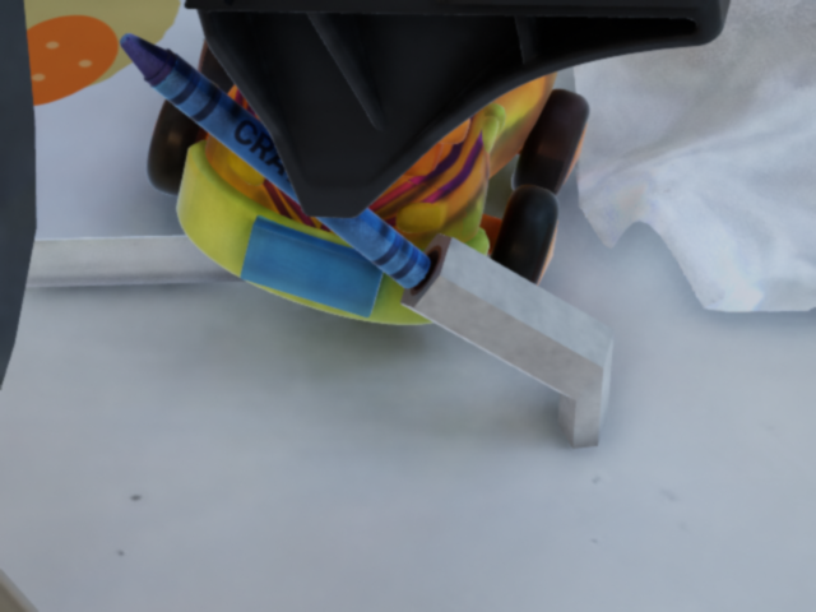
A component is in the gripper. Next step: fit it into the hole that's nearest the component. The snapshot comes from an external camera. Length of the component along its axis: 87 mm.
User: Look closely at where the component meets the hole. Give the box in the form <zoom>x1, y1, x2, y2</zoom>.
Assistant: <zoom>320, 210, 460, 350</zoom>
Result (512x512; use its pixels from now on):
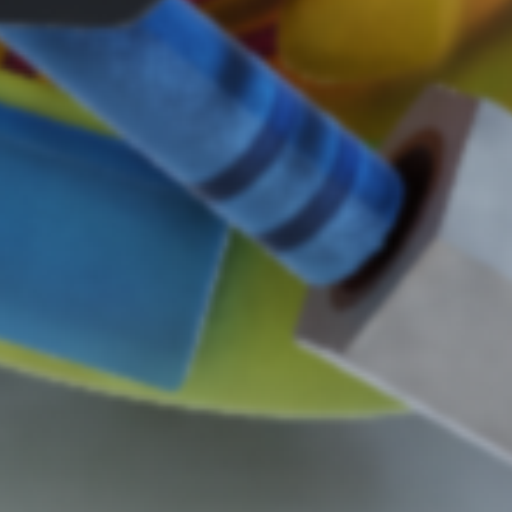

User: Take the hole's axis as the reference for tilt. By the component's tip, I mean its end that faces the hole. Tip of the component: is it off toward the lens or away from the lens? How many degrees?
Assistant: Away from the lens, 10.8°

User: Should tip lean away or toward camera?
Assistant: toward

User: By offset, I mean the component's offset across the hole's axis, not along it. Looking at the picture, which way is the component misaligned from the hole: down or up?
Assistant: Down

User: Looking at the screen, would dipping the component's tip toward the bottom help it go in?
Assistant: No

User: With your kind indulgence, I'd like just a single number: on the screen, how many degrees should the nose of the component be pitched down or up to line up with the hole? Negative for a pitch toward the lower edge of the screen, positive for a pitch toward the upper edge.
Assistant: +8.1°

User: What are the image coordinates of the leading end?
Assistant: [354, 229]

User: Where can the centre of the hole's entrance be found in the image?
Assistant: [385, 218]

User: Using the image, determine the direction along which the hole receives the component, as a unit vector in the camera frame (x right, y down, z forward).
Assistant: [0.83, 0.46, 0.31]

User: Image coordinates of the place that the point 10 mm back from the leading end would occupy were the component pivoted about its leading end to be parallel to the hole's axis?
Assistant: [217, 151]

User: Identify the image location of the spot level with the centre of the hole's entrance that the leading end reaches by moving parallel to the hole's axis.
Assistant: [375, 241]
